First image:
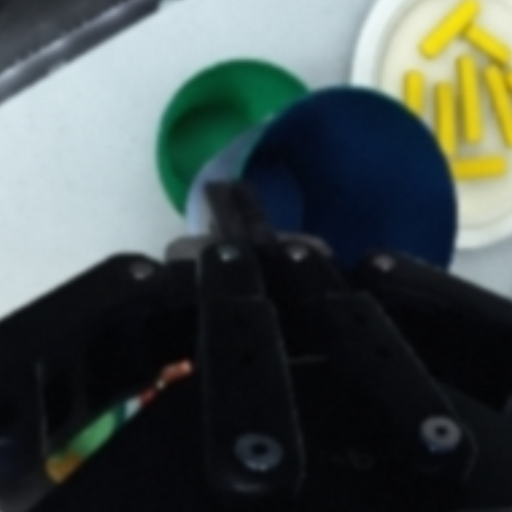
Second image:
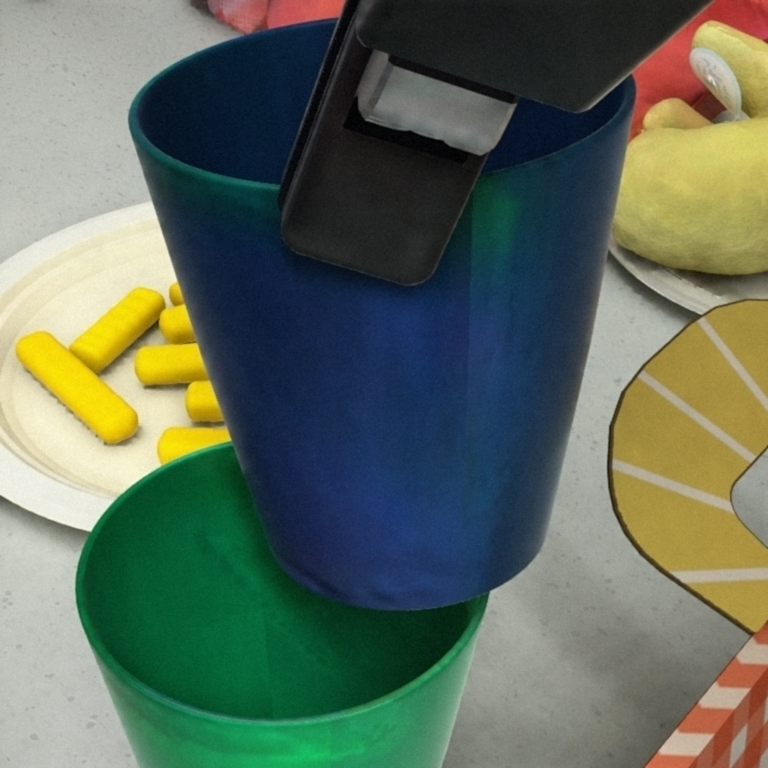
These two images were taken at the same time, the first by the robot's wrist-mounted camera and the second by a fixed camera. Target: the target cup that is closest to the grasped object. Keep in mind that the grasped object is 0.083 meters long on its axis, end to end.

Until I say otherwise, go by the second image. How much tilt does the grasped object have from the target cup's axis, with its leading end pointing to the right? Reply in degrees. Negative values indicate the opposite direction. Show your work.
Leading end at (408,523)
30 mm back along its center line: (399,381)
If it were straight, that would be at (409,393)
The difference has a component of 9.7 px to the left
At about 5.82 px/mm, that's 9.7 / 5.82 = 1.7 mm
Its tail end leans asin(1.7 / 30) = 3° that way, so its leading end points to the right
So: 3
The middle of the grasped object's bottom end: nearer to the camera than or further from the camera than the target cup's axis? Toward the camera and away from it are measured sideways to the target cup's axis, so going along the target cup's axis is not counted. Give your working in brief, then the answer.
The second image: leading end at (408,523), target cup at (284,563)
The first image: leading end at (247,210), target cup at (247,151)
Let g be the gap along the axis, d the offset away from the second image's camera, and s the offset to the right in the second image
s ≈ 23.2 mm
In the second image it looks 5.9 mm out along the axis: 0.72 g + 0.69 d - 0.04 s = 5.9
In the first image it looks 1.7 mm out along the axis: 0.27 g + 0.96 d + 0.12 s = 1.7
Solving: g = 14.5 mm, d = -5.2 mm
So: nearer
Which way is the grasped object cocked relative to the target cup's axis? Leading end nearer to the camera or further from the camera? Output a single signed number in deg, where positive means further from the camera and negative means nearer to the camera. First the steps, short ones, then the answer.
If it were straight, the grasped object would be seen about 48° from end-on
It's seen about 54° from end-on
Its tail end leans 54 - 48 = 6° further from the camera, so its leading end points nearer to the camera
So: -6
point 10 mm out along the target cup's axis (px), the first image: (254,152)
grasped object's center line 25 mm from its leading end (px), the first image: (272,214)
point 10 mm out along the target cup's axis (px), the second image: (282,524)
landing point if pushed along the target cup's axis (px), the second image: (407,579)
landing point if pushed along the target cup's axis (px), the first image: (238,206)
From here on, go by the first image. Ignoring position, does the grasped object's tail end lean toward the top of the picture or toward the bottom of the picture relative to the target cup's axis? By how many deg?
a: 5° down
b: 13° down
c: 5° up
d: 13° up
c
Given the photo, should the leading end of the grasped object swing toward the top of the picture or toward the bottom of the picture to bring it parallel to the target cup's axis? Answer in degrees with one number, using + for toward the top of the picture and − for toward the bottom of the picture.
5
